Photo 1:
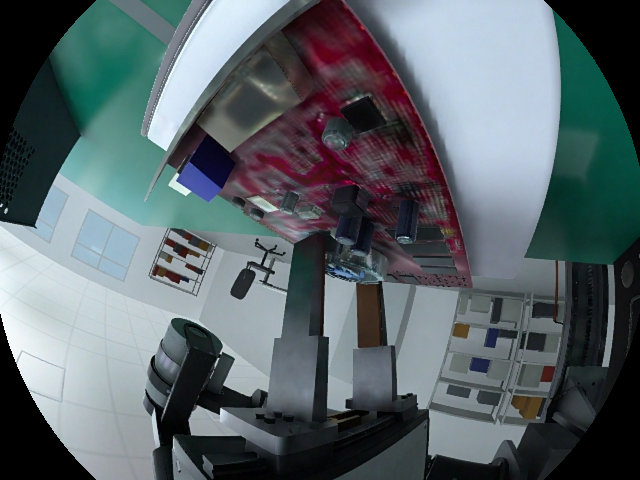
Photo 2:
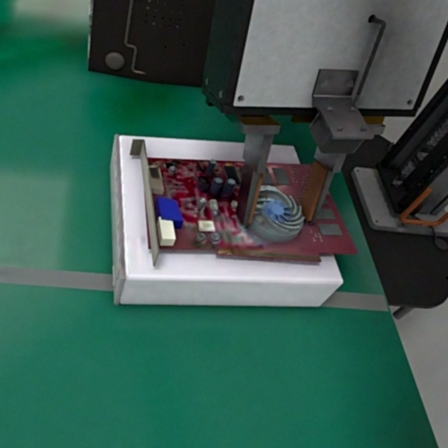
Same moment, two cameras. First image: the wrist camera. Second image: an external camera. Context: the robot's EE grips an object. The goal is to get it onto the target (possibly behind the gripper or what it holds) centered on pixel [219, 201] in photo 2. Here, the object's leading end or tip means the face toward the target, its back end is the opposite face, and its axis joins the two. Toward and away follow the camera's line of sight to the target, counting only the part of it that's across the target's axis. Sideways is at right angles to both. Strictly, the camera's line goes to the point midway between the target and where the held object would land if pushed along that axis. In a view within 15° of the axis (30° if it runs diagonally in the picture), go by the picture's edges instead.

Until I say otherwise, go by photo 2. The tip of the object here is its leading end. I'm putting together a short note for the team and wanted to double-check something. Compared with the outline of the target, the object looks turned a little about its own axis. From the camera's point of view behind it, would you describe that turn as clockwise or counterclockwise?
Counterclockwise

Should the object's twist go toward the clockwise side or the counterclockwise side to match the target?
clockwise

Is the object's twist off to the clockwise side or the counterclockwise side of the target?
counterclockwise

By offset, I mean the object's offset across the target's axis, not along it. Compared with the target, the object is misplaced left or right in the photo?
Right

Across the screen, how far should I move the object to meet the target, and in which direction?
16.9 mm to the left

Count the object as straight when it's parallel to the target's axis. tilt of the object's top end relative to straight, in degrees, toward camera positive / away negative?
-2°
